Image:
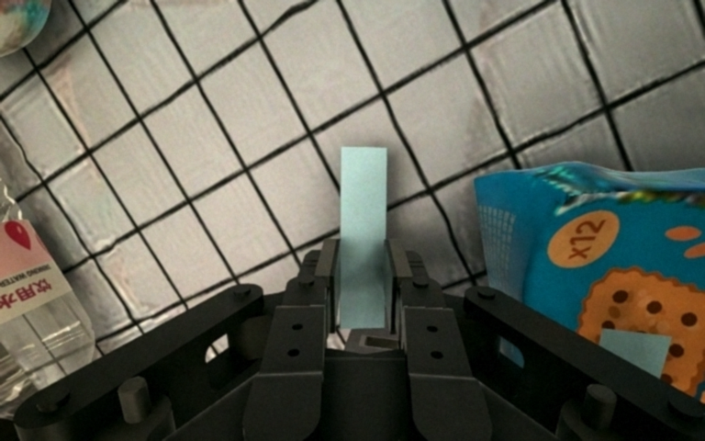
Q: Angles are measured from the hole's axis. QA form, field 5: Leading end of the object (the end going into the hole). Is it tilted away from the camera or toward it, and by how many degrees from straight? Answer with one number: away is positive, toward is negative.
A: -12°
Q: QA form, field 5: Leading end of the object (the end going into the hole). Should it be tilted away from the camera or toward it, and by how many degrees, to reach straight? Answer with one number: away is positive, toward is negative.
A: 12°
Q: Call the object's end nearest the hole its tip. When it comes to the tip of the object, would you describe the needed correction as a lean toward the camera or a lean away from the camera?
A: Away
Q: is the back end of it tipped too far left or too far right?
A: left
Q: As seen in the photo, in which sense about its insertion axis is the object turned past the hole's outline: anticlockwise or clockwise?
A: anticlockwise
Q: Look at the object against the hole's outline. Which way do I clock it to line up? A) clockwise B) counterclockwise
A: A
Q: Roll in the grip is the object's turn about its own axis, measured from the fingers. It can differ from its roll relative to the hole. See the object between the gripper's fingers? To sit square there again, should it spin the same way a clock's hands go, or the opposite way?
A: It should spin the same way as a clock's hands, by 7°.
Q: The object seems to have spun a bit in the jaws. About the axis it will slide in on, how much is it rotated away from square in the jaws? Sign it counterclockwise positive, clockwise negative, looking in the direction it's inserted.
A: 7°
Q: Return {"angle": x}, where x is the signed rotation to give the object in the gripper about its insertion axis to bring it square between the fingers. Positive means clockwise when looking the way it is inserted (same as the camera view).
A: {"angle": 7}
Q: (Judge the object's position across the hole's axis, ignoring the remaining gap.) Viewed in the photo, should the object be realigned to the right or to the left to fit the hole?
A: Right
